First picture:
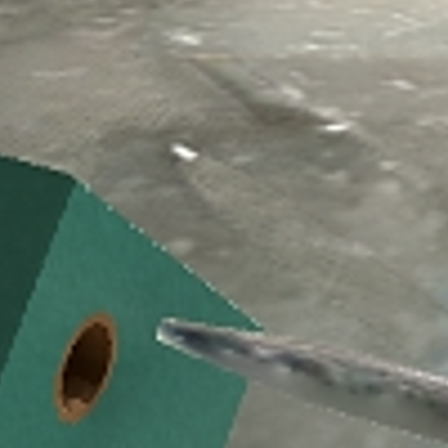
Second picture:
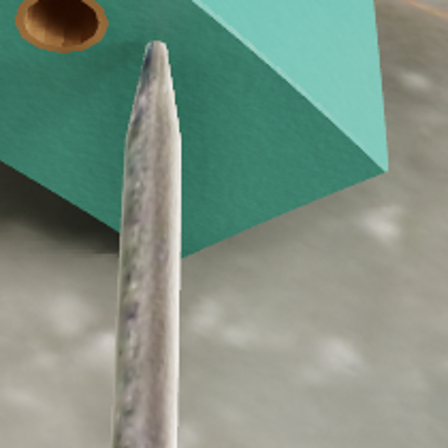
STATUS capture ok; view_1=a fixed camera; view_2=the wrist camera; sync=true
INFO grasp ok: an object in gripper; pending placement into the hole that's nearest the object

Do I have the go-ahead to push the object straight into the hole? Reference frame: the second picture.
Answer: No. Move the object 9.7 mm to the left and 1.3 mm toward the viewer. Then guide it straight in.
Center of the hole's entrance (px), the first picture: (86, 368)
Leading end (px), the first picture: (162, 329)
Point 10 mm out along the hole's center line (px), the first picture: (199, 408)
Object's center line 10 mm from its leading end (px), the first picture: (269, 360)
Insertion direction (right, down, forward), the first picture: [-0.91, -0.29, 0.31]
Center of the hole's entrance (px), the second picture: (61, 21)
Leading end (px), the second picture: (156, 47)
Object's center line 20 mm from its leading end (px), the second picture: (152, 187)
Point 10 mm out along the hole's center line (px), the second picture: (52, 88)
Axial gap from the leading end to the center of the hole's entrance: 1.5 mm
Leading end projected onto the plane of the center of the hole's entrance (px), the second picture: (157, 38)
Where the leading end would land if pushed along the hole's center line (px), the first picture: (147, 324)
